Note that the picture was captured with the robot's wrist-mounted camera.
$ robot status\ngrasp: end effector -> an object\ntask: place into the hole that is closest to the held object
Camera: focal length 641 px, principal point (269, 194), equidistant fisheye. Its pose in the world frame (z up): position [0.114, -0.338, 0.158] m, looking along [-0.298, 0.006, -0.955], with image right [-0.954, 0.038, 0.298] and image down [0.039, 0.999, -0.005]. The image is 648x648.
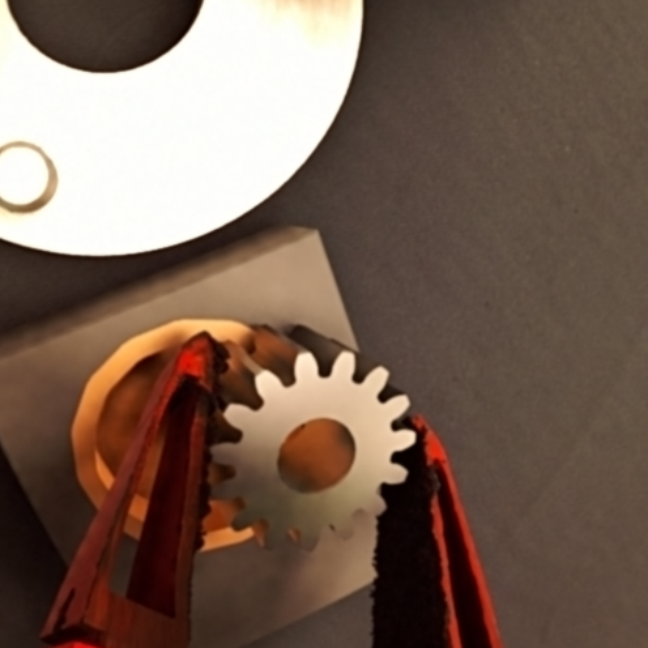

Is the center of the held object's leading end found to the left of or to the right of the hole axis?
Right
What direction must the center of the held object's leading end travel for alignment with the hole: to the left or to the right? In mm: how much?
Left, 16.4 mm
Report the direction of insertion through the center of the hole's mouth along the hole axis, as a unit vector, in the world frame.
[0.00, 0.00, -1.00]
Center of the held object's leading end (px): (275, 415)
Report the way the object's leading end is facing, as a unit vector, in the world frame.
[0.01, -0.01, -1.00]
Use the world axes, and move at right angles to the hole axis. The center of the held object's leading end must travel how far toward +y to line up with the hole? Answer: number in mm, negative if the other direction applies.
5.3
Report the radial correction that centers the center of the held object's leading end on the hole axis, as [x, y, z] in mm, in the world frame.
[16.6, 5.3, 0.0]
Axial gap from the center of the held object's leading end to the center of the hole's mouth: 2.4 mm
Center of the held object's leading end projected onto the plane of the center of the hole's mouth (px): (272, 411)
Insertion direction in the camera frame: [-0.30, 0.01, 0.95]
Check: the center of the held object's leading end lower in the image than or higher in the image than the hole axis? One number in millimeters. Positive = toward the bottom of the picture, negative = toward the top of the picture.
-6.0
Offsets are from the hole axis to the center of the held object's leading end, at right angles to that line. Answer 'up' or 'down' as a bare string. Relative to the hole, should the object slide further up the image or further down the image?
down
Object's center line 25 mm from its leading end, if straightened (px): (316, 456)
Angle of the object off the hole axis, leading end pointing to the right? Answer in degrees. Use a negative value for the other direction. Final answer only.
0
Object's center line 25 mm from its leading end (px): (317, 456)
